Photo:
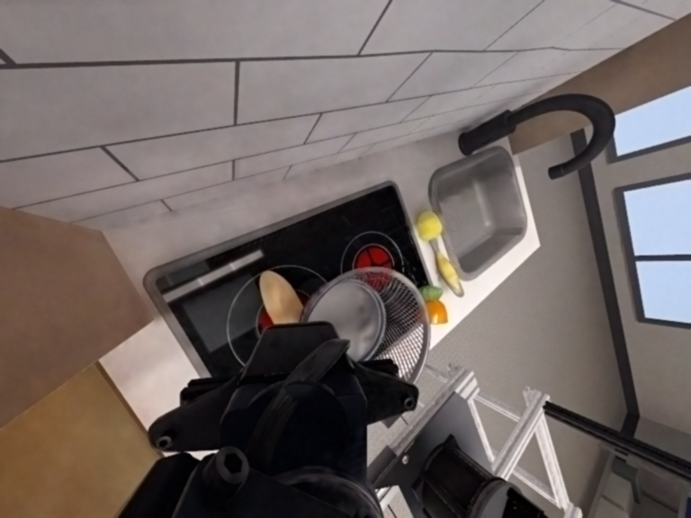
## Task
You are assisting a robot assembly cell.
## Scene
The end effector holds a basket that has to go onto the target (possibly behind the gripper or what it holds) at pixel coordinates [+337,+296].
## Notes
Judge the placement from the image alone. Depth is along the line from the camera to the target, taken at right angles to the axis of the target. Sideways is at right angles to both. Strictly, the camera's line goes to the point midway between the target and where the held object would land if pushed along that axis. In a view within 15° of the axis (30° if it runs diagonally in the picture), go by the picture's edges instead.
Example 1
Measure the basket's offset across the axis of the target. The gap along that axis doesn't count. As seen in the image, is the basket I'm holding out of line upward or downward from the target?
downward

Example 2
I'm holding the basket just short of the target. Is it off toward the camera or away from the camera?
It's off toward the camera.

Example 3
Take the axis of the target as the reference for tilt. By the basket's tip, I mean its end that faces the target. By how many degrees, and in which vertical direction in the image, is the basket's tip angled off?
4.3° up

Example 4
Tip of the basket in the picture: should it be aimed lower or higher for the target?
lower
